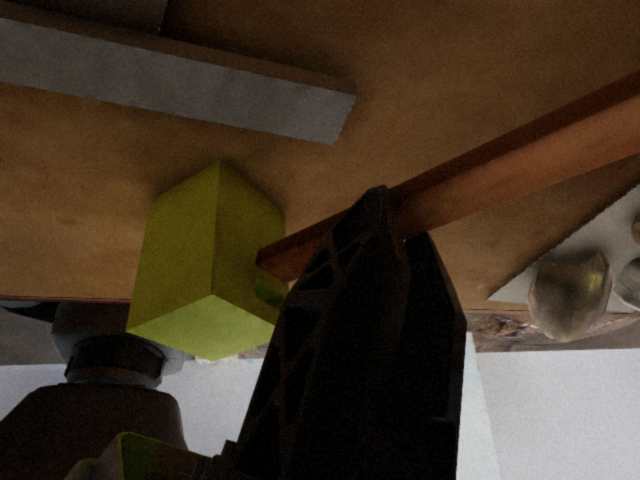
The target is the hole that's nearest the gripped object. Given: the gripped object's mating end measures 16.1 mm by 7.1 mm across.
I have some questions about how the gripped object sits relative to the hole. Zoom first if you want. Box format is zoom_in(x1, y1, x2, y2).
zoom_in(210, 170, 370, 330)
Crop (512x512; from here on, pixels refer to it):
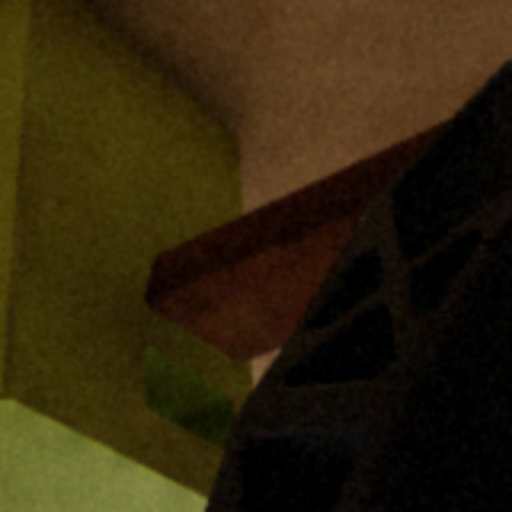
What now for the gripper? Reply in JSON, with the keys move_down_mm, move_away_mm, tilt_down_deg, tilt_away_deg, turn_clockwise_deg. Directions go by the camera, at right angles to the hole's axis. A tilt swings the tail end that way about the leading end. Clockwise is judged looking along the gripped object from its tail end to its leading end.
{"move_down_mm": 9.6, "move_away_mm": -1.2, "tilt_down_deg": -1, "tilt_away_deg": 14, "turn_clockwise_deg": -7}
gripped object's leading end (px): (200, 309)
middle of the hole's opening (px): (191, 401)
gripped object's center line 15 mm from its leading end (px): (290, 271)
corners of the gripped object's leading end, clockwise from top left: (154, 252), (253, 315), (244, 365), (141, 303)
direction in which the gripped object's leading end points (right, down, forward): [-0.73, 0.32, 0.60]
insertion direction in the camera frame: [-0.85, 0.37, 0.38]
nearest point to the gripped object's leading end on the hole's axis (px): (226, 387)
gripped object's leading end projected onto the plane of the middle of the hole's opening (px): (166, 324)
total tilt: 14°
